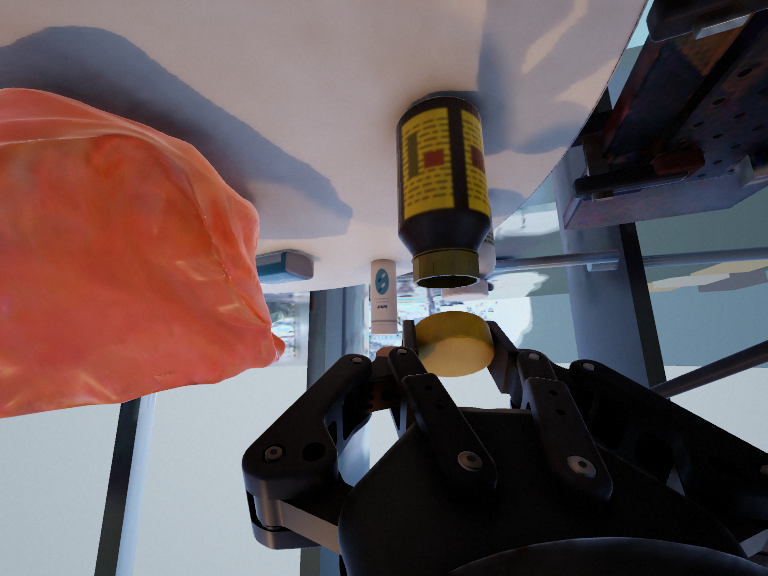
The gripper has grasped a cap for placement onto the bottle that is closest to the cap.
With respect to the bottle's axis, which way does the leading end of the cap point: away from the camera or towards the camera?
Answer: Away

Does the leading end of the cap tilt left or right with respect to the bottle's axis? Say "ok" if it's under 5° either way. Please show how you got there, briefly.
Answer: Leading end at (449, 333)
10 mm back along its center line: (451, 349)
If it were straight, that would be at (450, 351)
The difference has a component of 1.2 px right
At about 1.92 px/mm, that's 1.2 / 1.92 = 0.6 mm
Its back end leans asin(0.6 / 10) = 3° that way, so its leading end points left
=> ok

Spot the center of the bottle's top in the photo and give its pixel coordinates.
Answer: (446, 282)

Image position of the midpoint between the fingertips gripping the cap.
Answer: (446, 334)

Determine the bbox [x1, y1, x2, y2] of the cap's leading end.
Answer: [411, 309, 489, 352]

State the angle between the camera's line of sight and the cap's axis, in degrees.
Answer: 56°

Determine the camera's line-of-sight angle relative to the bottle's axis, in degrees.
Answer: 78°

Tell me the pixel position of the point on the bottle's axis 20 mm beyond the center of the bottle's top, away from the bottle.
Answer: (448, 319)

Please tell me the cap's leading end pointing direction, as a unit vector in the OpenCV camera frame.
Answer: [0.04, -0.73, 0.68]

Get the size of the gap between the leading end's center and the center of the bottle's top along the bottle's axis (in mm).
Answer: 27.3 mm

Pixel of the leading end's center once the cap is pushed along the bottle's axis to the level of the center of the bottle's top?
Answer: (446, 284)

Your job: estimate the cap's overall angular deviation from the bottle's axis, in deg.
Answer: 32°
